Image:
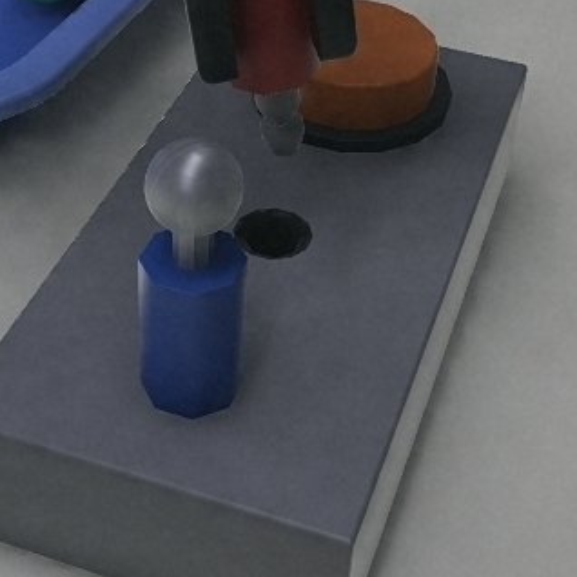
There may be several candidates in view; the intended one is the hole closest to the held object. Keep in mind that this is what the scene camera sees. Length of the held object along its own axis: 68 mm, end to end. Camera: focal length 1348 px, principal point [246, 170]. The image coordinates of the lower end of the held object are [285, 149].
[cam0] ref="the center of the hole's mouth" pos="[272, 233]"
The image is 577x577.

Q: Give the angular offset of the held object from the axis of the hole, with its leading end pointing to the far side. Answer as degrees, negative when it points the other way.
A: 1
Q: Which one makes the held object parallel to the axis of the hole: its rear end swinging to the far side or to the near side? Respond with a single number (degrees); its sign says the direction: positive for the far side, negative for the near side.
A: 1
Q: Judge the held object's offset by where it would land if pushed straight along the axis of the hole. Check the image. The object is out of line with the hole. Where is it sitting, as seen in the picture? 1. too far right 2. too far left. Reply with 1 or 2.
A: 1
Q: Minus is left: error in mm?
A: 1.4 mm
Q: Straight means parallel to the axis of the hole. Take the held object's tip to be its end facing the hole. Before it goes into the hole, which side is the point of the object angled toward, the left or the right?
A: It's angled toward the right.
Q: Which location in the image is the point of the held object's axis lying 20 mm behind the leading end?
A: [271, 59]
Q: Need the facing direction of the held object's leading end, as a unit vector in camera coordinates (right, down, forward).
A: [0.14, 0.78, 0.61]
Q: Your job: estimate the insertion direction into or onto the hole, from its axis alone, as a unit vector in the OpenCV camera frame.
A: [-0.03, 0.79, 0.61]
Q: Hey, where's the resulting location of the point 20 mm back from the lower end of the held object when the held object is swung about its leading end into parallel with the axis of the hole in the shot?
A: [291, 58]
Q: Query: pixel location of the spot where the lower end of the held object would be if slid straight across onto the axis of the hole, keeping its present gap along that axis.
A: [277, 153]
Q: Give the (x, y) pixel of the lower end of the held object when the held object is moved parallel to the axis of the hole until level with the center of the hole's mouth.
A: [280, 230]
